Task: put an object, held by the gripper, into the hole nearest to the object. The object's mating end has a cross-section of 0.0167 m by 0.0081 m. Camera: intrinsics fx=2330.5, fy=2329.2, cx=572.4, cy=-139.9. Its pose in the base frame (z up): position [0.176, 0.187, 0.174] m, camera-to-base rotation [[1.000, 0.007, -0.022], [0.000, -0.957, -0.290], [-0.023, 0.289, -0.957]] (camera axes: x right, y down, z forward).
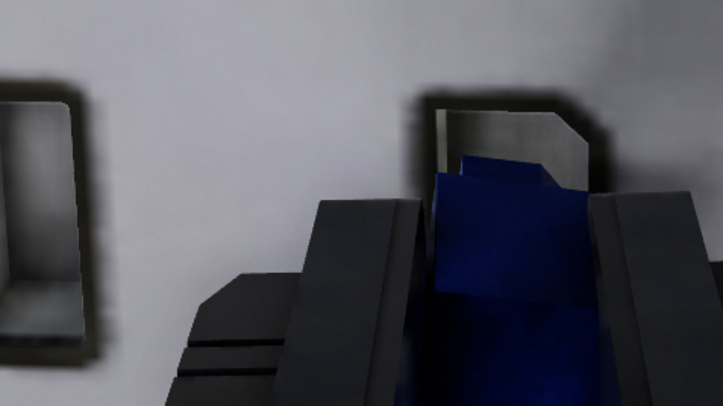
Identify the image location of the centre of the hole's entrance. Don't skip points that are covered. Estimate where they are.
[512, 234]

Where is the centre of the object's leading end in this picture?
[500, 262]

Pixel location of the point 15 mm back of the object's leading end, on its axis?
[504, 365]

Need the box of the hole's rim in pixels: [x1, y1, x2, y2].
[435, 110, 589, 353]

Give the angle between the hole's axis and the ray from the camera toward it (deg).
26.1°

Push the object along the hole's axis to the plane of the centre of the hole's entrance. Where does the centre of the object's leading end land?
[502, 240]

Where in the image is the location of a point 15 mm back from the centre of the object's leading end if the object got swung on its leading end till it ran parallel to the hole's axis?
[488, 364]

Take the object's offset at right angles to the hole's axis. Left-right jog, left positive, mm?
-0.7 mm

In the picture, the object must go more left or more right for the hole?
More right

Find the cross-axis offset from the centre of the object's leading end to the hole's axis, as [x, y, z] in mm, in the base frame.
[0.7, 0.5, 0.0]

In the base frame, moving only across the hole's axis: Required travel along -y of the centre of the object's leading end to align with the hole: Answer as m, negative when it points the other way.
-0.0005

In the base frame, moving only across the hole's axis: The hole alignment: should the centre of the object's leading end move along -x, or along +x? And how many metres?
+x, 0.0007 m

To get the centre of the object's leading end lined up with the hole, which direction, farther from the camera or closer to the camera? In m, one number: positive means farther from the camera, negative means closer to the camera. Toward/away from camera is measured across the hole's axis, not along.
-0.0006

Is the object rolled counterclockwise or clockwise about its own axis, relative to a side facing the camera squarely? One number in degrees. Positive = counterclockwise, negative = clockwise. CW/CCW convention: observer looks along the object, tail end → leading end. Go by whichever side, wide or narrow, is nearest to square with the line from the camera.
-9.7

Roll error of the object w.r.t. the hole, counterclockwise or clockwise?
Clockwise

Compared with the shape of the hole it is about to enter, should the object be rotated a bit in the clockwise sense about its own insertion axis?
No

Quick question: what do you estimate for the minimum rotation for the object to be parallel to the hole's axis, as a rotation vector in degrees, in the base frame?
[0, -4, 0]

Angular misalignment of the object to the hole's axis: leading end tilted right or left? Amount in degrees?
Left, 4.1°

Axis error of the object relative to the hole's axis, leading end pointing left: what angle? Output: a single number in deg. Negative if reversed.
4.1
